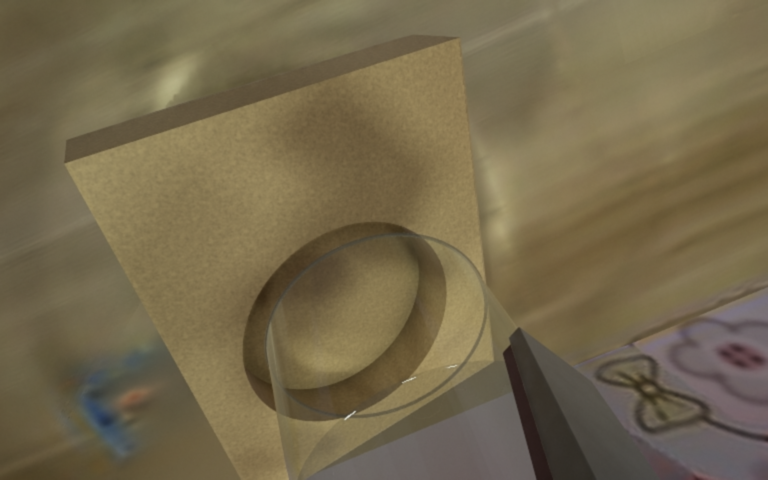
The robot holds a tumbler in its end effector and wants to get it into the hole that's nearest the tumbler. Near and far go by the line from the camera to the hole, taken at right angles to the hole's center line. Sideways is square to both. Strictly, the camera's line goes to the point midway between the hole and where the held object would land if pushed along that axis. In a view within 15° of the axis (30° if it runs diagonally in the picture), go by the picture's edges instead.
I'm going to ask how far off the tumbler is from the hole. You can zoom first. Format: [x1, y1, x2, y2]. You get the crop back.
[140, 60, 560, 480]
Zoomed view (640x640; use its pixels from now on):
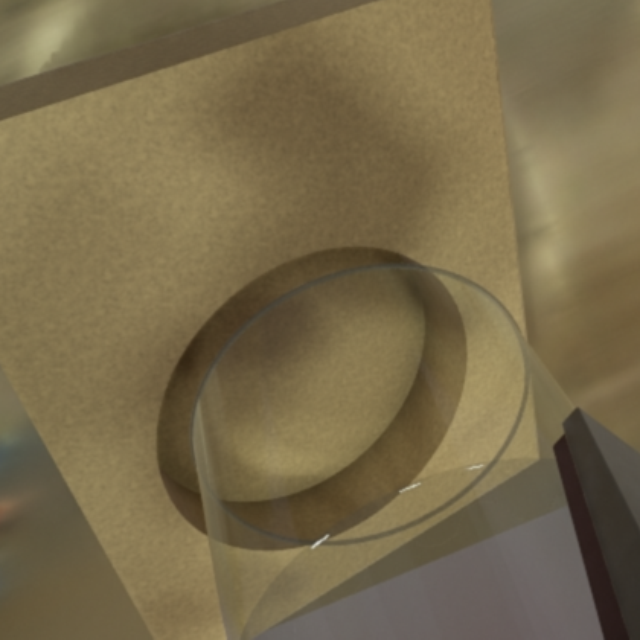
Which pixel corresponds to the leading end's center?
(368, 416)
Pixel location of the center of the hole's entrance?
(328, 407)
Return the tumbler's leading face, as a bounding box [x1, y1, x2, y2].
[190, 262, 528, 542]
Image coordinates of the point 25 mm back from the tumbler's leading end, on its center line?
(404, 502)
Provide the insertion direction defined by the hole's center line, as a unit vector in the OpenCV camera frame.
[-0.49, -0.36, 0.79]
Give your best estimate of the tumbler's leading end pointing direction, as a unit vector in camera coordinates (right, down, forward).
[-0.27, -0.47, 0.84]
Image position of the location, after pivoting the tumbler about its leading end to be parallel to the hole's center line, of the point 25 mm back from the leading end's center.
(434, 485)
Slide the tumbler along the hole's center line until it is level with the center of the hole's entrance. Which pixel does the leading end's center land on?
(346, 393)
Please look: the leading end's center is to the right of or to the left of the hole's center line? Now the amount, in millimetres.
5.0 mm right
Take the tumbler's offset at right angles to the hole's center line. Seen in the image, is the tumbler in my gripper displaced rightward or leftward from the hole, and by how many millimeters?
Rightward, 5.0 mm
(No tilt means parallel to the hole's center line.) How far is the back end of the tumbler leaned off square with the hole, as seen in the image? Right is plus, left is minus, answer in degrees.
-14°
